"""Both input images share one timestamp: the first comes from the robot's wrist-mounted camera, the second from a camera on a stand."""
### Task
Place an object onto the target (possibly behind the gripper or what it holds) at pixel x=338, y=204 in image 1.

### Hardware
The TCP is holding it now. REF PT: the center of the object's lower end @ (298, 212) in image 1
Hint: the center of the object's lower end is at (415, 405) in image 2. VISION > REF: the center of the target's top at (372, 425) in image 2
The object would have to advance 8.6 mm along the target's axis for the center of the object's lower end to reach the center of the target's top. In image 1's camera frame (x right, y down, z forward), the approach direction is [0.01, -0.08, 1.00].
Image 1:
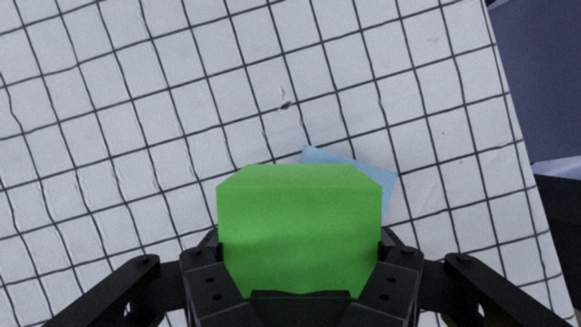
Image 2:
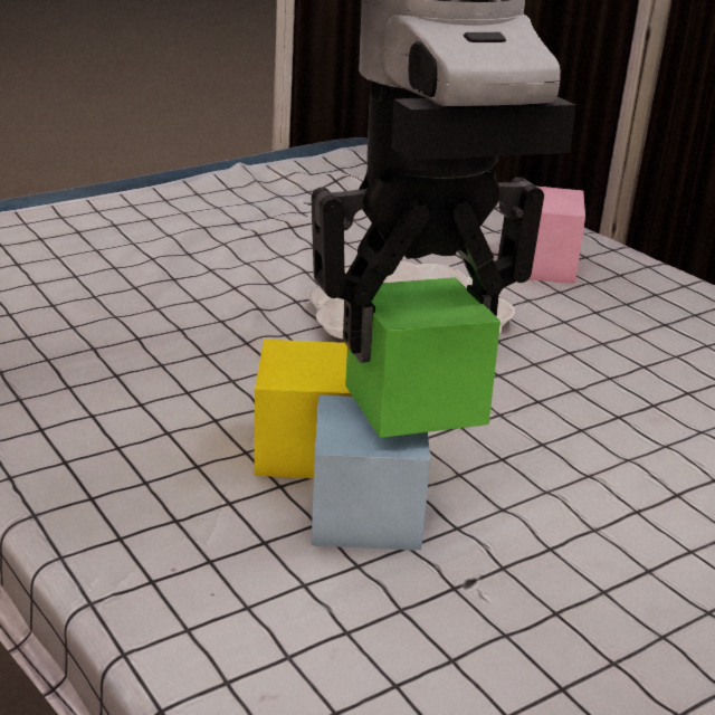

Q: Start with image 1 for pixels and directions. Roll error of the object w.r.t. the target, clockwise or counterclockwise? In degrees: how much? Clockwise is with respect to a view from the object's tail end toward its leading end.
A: 18.2 deg counterclockwise
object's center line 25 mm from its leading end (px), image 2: (417, 369)
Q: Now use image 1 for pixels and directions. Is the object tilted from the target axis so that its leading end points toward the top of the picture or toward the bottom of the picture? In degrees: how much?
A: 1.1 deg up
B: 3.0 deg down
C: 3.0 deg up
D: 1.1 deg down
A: C
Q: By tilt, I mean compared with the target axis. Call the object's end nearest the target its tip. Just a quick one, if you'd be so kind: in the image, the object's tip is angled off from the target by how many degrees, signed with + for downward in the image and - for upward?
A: -3.0°
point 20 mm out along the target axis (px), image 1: (343, 211)
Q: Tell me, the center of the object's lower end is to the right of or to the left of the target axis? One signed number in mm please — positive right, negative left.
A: -29
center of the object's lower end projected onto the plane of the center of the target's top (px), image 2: (414, 416)
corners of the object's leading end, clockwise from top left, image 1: (246, 164), (350, 162), (349, 259), (250, 259)
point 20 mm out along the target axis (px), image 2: (373, 397)
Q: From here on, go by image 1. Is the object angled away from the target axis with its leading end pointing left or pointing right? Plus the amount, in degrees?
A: 0.9 deg right
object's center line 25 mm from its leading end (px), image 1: (298, 225)
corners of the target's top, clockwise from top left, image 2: (318, 394), (425, 398), (430, 459), (313, 454)
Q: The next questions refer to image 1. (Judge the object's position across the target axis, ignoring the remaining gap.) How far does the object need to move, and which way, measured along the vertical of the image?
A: 4 mm toward the top
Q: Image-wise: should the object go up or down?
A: Up
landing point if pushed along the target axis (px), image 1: (298, 209)
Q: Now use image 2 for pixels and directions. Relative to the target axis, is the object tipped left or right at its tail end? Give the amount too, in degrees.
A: 0.2 deg left
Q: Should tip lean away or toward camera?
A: away
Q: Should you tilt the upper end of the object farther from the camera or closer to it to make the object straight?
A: closer
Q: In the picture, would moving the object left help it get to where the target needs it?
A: Yes
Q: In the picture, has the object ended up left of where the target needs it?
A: No
